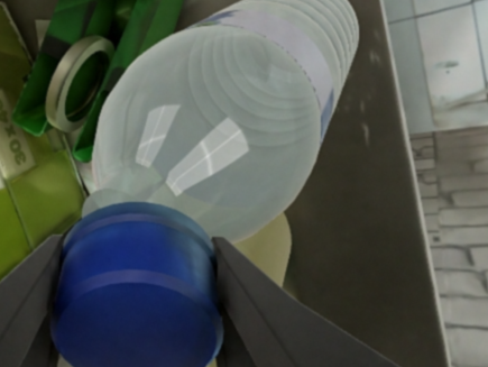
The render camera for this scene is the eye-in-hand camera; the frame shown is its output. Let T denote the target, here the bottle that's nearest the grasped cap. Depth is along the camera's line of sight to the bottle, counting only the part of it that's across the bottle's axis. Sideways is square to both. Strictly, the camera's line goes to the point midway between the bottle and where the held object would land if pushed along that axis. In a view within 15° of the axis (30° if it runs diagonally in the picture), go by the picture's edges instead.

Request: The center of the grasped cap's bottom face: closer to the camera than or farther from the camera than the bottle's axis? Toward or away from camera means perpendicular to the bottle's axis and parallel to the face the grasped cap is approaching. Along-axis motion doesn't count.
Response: Closer

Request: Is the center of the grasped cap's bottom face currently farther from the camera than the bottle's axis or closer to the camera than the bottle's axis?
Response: Closer

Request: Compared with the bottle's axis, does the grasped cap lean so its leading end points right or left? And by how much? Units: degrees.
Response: 24° left

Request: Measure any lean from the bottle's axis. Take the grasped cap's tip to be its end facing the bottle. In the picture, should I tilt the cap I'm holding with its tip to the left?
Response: No
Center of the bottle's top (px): x=118, y=228
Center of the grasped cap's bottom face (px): x=137, y=264
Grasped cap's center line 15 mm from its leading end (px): x=136, y=319
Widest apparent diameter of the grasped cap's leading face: 156 px
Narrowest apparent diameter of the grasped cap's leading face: 116 px
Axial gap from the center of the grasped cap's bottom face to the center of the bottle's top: 0.0240 m
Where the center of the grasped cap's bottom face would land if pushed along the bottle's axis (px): x=178, y=212
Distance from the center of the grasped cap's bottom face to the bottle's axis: 0.0213 m
